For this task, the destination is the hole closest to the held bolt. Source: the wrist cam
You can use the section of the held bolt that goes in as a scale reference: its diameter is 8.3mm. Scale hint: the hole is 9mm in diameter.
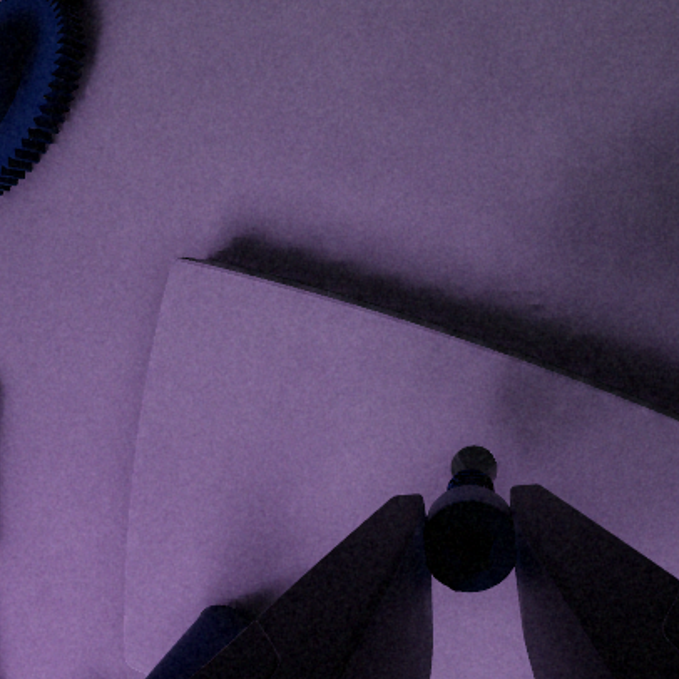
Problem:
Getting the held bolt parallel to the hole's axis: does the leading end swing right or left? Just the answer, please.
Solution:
Right

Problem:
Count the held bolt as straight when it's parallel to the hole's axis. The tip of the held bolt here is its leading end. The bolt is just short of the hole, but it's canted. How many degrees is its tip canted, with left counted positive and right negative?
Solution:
+3°
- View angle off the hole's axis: 16°
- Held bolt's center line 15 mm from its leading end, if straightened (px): [463, 520]
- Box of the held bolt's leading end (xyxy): [447, 467, 494, 513]

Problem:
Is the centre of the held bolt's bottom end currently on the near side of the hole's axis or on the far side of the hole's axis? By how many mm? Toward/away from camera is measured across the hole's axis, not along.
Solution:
0.5 mm to the far side

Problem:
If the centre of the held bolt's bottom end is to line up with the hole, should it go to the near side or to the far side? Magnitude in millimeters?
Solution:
0.5 mm to the near side
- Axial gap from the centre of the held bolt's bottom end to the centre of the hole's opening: 12.9 mm
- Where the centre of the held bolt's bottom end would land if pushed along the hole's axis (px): [475, 471]
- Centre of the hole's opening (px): [474, 468]

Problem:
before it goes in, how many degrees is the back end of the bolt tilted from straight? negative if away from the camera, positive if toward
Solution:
+3°

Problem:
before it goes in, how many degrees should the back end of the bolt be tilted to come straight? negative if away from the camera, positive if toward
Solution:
-3°
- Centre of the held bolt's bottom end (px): [470, 491]
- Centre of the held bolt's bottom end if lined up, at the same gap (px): [469, 487]
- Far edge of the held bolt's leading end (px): [465, 513]
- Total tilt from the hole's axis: 4°
